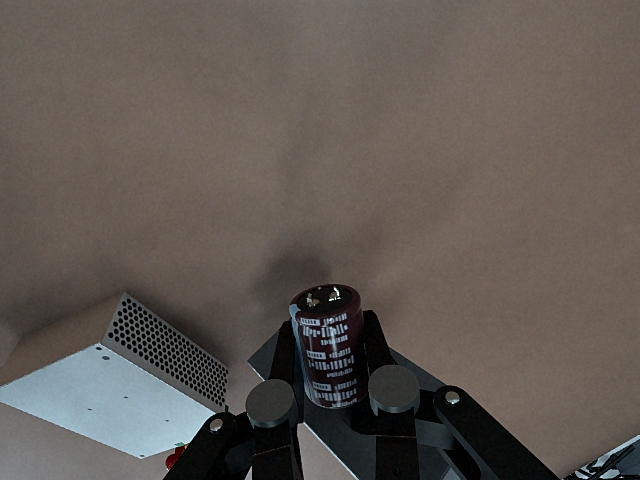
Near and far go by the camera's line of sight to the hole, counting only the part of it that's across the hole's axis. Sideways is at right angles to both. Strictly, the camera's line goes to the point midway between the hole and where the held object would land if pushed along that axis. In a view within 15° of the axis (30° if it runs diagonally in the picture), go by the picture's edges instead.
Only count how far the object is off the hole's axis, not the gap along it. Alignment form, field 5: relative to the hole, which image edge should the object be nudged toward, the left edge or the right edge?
Right edge
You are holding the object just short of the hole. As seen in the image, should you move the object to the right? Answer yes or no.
Yes
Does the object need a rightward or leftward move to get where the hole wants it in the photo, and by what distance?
Rightward, 11.1 mm
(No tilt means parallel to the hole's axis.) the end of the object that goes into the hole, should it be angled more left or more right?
right
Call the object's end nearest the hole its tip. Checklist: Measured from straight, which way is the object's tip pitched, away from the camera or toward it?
The tip is pitched 18° toward the camera.
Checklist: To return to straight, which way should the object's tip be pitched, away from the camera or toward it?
The tip should be pitched 18° away from the camera.
